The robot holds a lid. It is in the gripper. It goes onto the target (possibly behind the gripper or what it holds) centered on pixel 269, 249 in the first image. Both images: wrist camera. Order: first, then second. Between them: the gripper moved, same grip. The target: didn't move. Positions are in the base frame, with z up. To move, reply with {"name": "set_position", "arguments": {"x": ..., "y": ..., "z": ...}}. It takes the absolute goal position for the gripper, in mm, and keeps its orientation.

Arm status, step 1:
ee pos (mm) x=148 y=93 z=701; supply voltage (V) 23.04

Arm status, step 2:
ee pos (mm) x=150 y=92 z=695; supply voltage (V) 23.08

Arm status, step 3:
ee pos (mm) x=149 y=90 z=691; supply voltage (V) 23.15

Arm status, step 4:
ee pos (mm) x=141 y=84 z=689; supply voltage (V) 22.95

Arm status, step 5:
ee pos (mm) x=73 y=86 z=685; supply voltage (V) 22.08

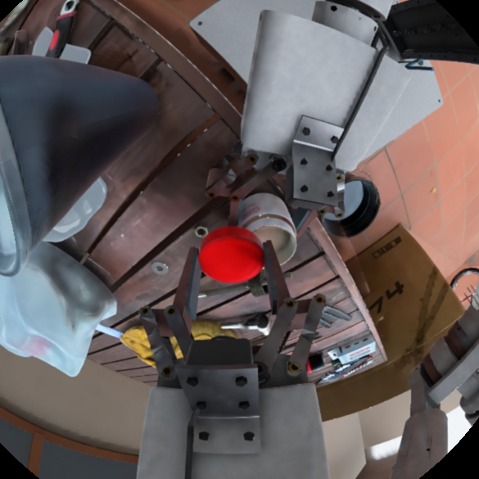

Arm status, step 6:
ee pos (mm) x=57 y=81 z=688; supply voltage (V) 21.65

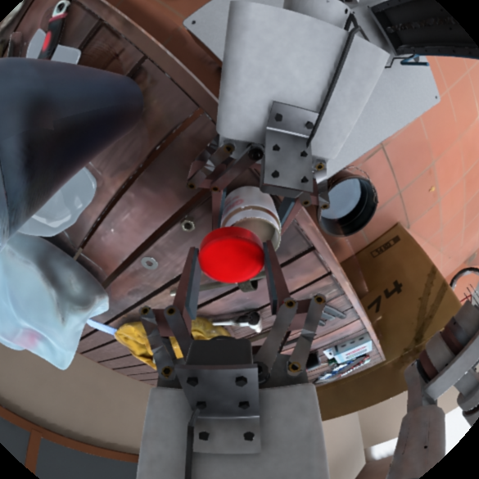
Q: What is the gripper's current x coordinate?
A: 57 mm

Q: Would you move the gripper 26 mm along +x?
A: {"name": "set_position", "arguments": {"x": 83, "y": 81, "z": 688}}

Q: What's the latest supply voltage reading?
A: 21.65 V

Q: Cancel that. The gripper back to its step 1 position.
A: {"name": "set_position", "arguments": {"x": 148, "y": 93, "z": 701}}
